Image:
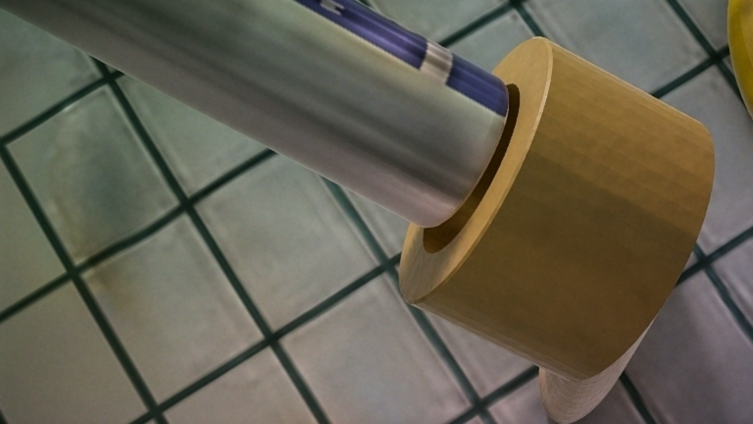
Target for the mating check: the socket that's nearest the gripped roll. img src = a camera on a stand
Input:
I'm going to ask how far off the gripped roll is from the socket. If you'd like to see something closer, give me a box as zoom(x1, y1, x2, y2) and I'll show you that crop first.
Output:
zoom(130, 0, 550, 420)
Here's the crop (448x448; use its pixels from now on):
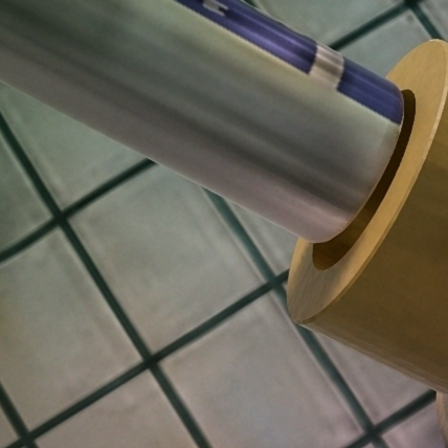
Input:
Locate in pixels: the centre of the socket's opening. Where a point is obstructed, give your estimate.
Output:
(362, 179)
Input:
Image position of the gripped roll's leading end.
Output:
(363, 169)
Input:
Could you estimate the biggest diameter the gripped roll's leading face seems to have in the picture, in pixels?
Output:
171 px
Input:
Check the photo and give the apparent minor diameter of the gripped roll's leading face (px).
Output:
44 px
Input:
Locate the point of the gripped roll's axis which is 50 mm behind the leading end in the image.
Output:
(156, 59)
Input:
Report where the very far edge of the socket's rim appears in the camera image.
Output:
(341, 168)
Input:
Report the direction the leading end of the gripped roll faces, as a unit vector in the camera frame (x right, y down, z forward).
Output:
[0.87, 0.45, 0.21]
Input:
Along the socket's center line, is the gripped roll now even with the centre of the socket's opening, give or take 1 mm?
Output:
yes
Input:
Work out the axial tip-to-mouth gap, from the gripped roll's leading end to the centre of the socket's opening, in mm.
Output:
0.8 mm
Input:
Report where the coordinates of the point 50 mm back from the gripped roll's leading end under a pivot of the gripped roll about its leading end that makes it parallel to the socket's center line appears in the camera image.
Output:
(155, 62)
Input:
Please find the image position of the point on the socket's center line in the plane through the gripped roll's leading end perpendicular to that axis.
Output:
(359, 177)
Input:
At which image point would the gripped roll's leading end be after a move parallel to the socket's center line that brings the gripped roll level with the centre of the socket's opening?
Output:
(366, 170)
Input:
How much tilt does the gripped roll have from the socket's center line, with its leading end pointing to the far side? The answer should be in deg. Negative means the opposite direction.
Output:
0
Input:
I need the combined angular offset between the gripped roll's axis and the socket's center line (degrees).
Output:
1°
